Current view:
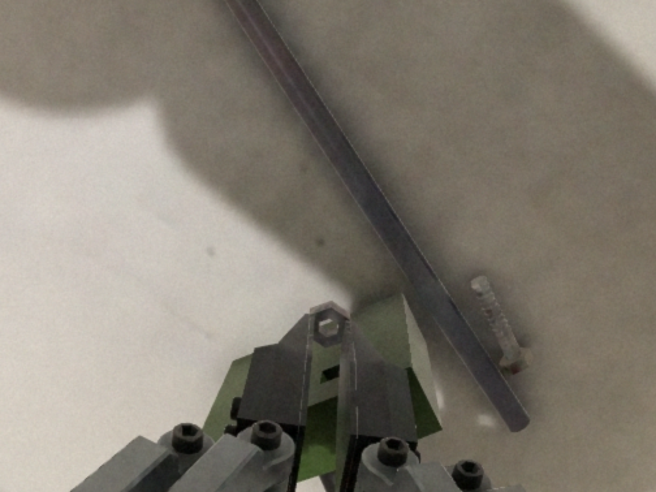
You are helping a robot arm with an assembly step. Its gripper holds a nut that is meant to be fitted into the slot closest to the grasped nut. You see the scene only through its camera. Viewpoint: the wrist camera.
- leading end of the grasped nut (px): (336, 340)
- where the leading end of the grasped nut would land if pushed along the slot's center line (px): (348, 363)
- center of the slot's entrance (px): (348, 366)
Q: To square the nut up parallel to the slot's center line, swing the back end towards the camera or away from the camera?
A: away
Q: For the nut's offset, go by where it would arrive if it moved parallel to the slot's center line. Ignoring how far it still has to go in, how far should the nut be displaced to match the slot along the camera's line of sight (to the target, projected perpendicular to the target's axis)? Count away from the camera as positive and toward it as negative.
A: -2 mm
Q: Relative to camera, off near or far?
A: Far
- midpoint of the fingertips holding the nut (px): (328, 324)
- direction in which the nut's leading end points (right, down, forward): [0.37, 0.89, 0.25]
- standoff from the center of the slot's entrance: 7 mm
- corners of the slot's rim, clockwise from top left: (321, 371), (376, 349), (377, 361), (319, 384)
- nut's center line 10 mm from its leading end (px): (321, 310)
